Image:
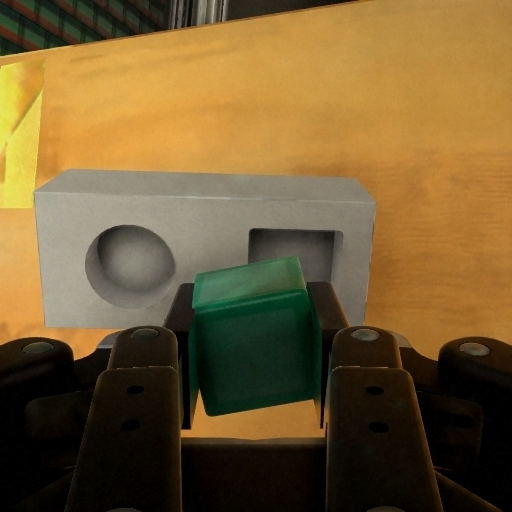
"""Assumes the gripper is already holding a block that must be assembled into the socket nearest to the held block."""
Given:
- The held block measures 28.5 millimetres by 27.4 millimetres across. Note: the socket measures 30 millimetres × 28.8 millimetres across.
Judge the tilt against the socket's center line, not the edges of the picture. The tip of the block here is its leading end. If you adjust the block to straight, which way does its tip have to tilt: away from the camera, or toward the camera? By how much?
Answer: Toward the camera, 3.2 degrees
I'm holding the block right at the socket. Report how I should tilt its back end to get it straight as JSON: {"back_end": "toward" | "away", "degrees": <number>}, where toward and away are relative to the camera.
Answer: {"back_end": "away", "degrees": 3.2}
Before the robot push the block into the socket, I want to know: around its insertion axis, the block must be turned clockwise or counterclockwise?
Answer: Clockwise
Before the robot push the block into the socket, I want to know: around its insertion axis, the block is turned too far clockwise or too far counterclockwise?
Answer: Too far counterclockwise
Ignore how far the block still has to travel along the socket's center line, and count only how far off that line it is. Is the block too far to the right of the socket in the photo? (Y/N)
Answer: N
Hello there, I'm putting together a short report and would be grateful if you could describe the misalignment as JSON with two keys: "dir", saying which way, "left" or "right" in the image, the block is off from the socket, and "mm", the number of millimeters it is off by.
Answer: {"dir": "left", "mm": 13.0}
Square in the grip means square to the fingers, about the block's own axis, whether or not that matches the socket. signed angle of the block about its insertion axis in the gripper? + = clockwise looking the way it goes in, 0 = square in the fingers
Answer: -11.4°
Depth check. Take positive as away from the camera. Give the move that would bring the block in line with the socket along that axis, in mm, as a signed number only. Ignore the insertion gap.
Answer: +2.0
